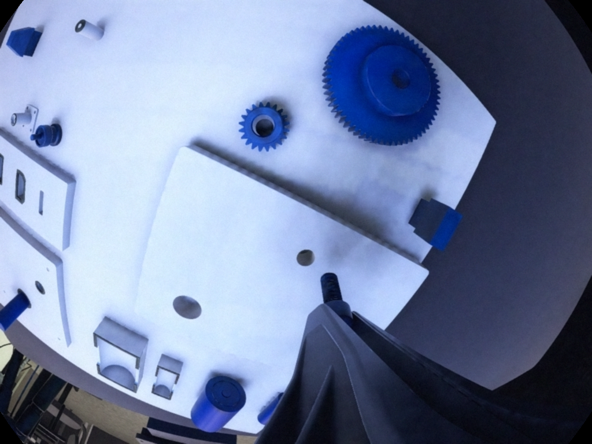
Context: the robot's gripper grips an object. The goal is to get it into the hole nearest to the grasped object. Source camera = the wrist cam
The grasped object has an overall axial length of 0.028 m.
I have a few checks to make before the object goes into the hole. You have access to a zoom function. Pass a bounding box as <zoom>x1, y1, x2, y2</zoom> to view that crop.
<zoom>250, 220, 360, 330</zoom>
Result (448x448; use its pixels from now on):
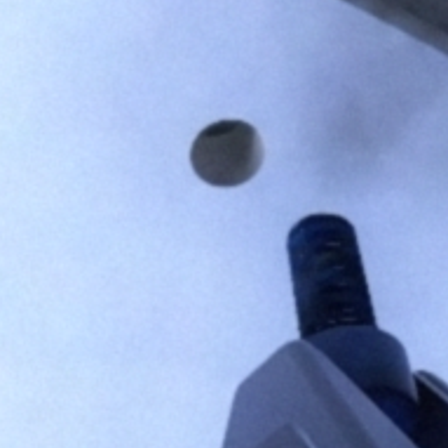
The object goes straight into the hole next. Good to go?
No. Tilt the object's back end 7° right and 6° to the near side, pivoting on its leading end. Move the object 7 mm left and 9 mm to the near side. Then guide it straight in.
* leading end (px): [320, 236]
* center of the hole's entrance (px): [228, 154]
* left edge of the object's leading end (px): [286, 246]
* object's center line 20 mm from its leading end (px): [344, 366]
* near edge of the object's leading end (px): [311, 211]
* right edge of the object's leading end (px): [354, 227]
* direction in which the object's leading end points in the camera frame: [-0.02, -0.46, 0.89]
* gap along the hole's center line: 10 mm
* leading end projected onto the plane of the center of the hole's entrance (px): [303, 193]
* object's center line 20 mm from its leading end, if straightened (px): [364, 345]
